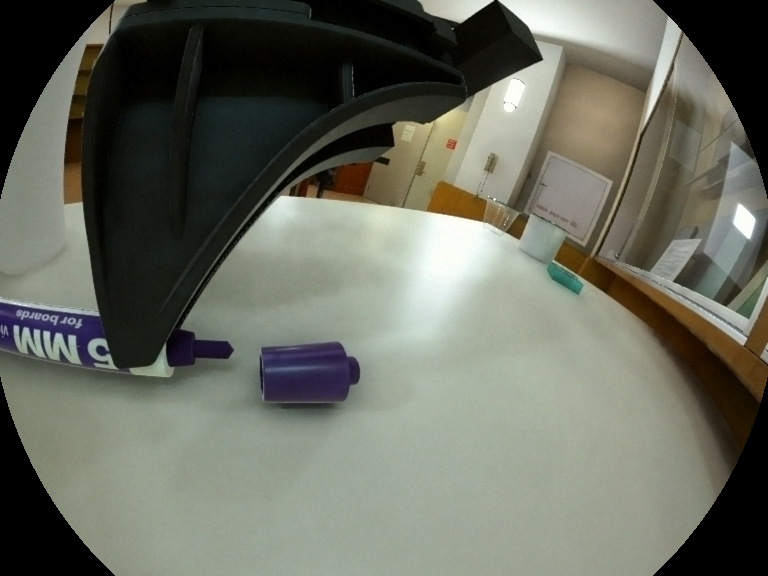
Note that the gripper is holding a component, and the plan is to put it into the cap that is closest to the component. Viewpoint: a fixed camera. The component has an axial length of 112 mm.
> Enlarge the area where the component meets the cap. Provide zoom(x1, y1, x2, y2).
zoom(170, 280, 310, 420)
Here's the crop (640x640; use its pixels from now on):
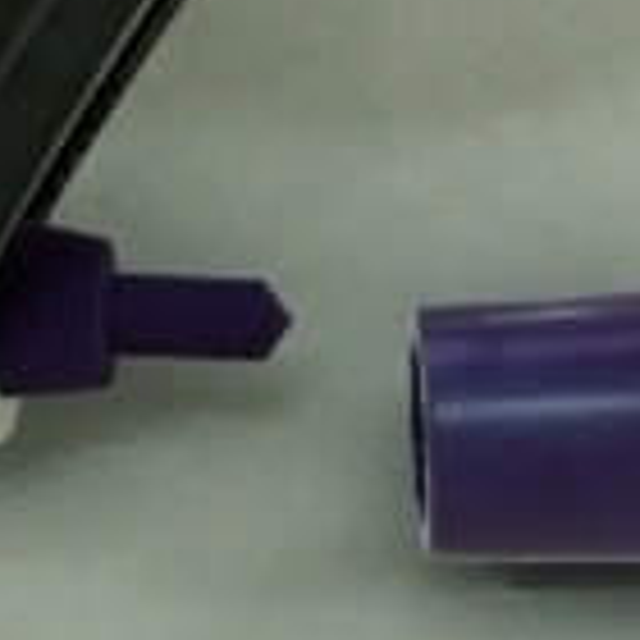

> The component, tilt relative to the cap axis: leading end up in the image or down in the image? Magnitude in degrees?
0°

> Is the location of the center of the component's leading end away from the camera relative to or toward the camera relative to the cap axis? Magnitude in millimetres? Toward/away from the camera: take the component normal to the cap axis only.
Hard to tell from this view: probably between 7.0 mm toward and 8.0 mm away. I'd look again from closer, or from another side.

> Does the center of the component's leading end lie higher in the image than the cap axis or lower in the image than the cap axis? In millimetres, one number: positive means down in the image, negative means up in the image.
-6.7

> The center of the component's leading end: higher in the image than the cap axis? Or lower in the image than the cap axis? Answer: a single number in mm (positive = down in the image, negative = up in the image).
-6.7

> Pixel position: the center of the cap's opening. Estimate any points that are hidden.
(417, 432)

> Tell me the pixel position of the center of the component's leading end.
(295, 320)

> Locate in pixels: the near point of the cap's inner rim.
(424, 436)

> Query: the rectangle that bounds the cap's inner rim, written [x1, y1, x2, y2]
[410, 340, 427, 525]

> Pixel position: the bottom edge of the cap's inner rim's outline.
(423, 525)

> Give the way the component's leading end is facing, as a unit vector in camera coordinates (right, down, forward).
[0.86, 0.07, 0.51]

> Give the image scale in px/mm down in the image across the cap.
16.5

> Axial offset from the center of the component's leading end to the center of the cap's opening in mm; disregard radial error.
7.4 mm

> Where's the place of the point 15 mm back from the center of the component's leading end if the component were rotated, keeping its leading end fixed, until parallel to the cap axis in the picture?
(62, 311)

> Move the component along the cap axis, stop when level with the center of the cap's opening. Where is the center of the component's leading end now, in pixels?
(411, 323)

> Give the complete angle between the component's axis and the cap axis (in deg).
1°
